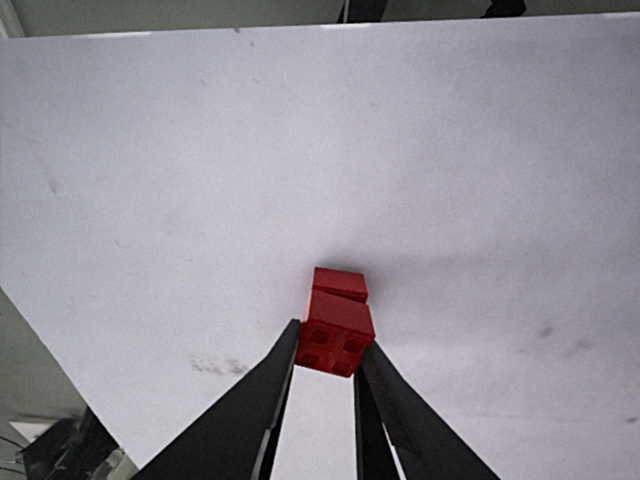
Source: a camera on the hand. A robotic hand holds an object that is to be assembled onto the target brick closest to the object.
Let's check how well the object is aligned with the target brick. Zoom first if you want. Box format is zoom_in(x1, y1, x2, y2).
zoom_in(250, 250, 380, 380)
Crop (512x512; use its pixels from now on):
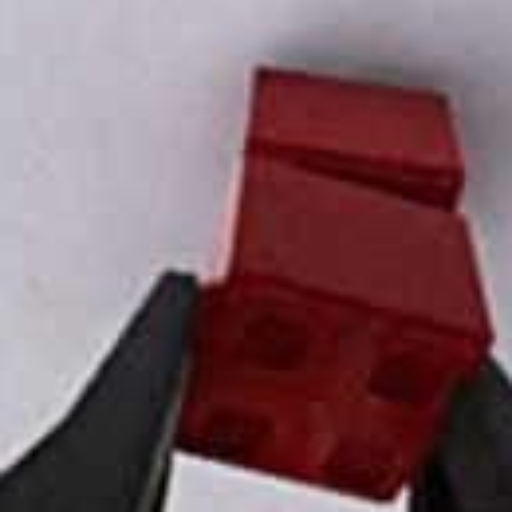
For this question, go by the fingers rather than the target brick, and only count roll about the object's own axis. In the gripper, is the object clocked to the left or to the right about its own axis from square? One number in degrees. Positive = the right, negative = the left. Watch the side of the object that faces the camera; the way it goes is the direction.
9.2
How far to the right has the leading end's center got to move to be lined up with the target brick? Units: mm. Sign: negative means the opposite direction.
2
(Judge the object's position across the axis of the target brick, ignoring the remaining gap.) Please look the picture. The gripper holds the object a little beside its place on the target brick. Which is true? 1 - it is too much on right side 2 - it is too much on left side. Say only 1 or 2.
2
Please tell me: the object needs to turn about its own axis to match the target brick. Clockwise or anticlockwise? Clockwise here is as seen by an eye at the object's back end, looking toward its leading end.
anticlockwise
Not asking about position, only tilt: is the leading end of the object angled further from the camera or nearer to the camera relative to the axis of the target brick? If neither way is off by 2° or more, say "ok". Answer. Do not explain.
ok
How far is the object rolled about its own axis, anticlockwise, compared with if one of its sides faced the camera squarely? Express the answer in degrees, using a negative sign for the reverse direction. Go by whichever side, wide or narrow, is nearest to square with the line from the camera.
-19.0
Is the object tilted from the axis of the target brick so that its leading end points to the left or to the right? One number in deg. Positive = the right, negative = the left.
0.0
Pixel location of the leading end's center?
(319, 268)
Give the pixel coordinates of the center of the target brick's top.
(336, 251)
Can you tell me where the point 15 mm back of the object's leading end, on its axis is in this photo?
(319, 362)
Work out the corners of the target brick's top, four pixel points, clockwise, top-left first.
(251, 154), (460, 187), (413, 338), (224, 309)
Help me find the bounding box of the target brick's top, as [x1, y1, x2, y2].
[224, 154, 460, 338]
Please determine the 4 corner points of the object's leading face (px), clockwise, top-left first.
(244, 151), (469, 216), (385, 371), (182, 316)
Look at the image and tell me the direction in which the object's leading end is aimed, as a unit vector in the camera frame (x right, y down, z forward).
[0.05, -0.41, 0.91]
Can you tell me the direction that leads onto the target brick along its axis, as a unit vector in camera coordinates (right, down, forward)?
[0.05, -0.40, 0.91]
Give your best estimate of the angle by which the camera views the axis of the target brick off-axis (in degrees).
43.4
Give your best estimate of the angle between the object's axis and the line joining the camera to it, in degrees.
45.0
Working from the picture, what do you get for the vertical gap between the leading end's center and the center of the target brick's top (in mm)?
3
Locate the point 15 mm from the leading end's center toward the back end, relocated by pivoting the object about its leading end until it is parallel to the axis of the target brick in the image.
(319, 361)
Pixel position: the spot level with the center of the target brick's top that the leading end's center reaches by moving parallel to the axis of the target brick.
(319, 250)
